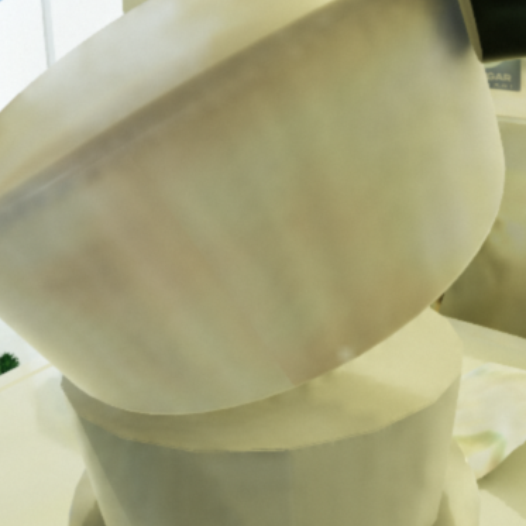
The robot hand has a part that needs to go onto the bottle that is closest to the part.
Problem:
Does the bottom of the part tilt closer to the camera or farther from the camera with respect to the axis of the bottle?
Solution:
Farther
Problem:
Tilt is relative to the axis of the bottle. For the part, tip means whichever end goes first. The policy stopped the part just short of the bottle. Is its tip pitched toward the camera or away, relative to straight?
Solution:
Its tip is pitched away from the camera.
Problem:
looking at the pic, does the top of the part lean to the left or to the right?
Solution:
left
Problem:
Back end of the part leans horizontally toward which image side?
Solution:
Left
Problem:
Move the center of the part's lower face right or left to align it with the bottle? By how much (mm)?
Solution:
0 mm
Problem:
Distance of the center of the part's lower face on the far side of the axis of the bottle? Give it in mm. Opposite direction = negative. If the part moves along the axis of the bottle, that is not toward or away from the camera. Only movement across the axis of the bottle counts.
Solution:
0
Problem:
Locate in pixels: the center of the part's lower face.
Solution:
[253, 207]
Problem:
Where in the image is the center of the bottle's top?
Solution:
[260, 332]
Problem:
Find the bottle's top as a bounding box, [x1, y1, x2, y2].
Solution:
[62, 275, 463, 450]
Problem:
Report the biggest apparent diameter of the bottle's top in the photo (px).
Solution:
403
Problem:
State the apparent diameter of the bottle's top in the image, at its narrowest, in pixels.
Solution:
173
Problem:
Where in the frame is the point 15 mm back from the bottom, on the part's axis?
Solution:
[195, 112]
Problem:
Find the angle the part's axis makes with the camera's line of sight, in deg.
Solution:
59
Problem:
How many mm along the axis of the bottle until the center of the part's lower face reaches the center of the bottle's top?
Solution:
17 mm
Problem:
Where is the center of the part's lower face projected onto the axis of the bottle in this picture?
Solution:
[250, 207]
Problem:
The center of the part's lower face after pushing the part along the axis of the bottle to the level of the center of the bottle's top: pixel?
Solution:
[263, 331]
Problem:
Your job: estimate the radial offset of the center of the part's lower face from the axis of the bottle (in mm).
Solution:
0
